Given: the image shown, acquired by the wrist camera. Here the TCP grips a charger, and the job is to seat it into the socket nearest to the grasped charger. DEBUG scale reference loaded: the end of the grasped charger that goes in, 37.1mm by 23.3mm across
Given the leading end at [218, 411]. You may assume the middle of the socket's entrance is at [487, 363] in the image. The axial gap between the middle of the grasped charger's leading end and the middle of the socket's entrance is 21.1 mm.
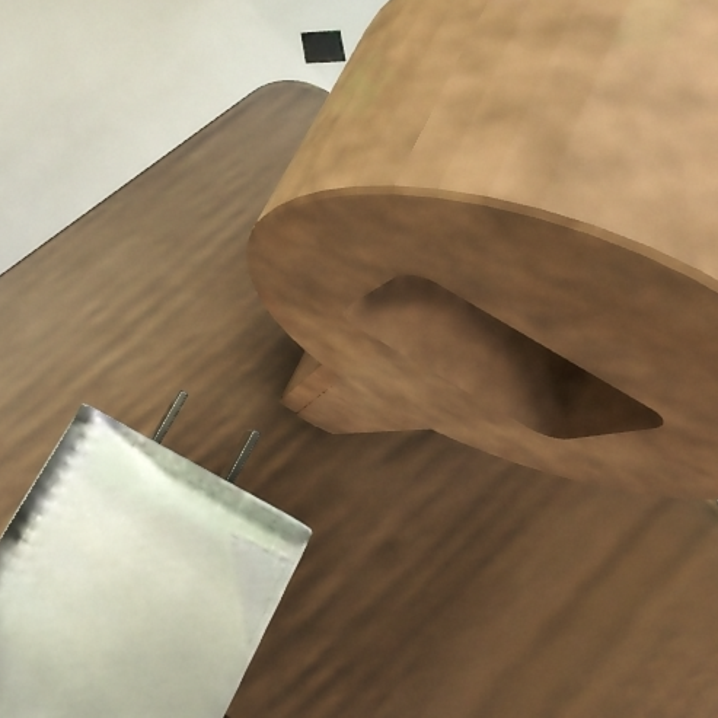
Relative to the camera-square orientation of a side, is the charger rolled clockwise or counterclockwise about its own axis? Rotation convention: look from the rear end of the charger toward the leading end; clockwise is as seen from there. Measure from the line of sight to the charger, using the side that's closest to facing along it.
Clockwise
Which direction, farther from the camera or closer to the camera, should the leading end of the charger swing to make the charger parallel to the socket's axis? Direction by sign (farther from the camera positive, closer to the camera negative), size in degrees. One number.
4.4
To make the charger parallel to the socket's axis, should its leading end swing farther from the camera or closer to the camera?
Farther
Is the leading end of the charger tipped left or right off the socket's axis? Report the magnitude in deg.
Right, 0.9°
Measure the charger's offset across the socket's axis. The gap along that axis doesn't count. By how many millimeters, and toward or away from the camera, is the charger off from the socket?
9.8 mm away from the camera.
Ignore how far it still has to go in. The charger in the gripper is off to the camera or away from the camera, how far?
Away from the camera, 9.8 mm.
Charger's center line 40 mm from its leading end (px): [84, 657]
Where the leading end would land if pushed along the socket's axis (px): [278, 298]
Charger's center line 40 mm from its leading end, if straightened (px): [84, 661]
